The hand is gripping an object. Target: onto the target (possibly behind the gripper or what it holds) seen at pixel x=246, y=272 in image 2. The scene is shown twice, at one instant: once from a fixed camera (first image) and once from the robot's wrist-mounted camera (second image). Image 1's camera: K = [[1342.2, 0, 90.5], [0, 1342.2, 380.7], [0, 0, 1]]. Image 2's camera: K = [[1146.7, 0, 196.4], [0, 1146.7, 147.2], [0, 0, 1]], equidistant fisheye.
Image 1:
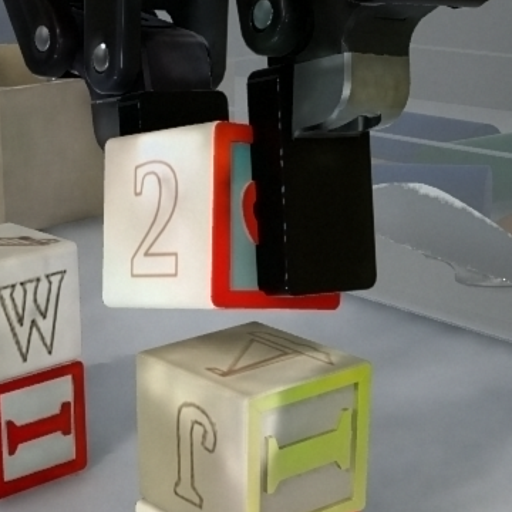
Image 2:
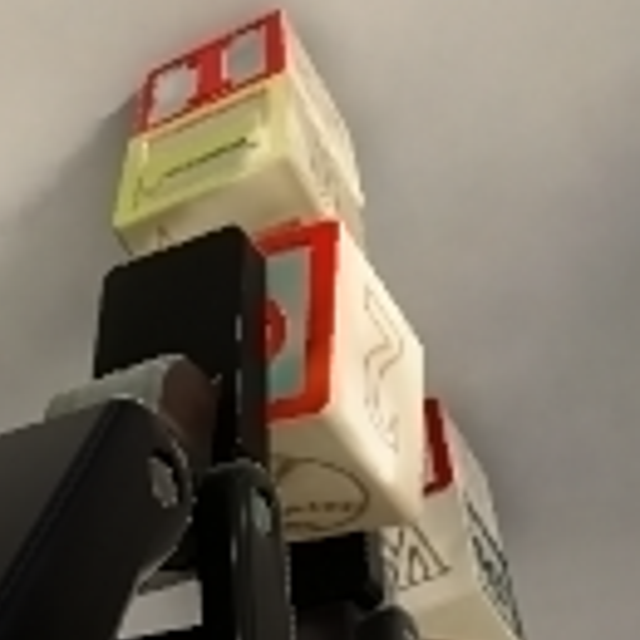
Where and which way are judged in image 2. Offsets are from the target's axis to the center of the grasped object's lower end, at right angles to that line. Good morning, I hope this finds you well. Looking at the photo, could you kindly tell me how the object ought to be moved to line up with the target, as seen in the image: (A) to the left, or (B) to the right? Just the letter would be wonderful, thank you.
A
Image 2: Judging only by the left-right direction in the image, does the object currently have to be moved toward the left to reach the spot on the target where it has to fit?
Yes
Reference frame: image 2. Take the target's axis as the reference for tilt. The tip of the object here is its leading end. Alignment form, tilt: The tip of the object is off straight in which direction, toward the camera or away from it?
The tip is off straight by 17° toward the camera.
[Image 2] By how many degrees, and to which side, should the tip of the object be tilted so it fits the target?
6° to the left
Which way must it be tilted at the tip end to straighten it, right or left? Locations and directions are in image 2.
left
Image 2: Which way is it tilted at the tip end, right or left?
right
